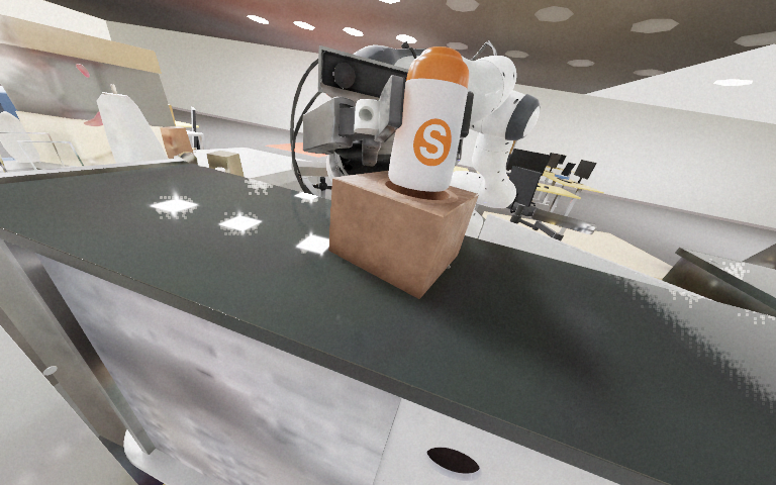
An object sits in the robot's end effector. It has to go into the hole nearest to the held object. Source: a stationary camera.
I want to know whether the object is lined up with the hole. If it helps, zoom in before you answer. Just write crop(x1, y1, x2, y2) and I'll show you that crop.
crop(290, 0, 540, 250)
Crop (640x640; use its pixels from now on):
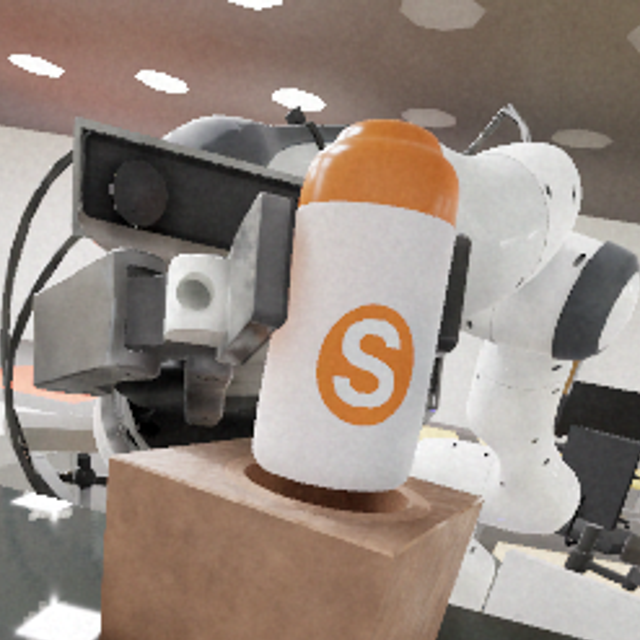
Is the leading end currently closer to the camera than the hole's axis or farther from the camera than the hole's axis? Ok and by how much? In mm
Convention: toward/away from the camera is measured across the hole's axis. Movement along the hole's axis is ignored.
Can't tell exactly from this view: probably between 12.0 mm closer and 1.0 mm closer. A closer look or another angle would help.
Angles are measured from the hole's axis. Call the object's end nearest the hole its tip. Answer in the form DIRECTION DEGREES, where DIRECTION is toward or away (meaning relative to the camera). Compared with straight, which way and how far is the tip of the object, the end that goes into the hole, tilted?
toward 2
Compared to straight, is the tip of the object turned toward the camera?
Yes
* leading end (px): (328, 475)
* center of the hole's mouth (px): (326, 484)
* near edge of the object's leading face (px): (324, 490)
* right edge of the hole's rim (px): (409, 501)
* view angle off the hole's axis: 77 degrees
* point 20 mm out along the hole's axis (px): (347, 392)
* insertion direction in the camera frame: [-0.16, 0.87, 0.46]
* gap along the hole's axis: 3.3 mm
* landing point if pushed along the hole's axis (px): (324, 490)
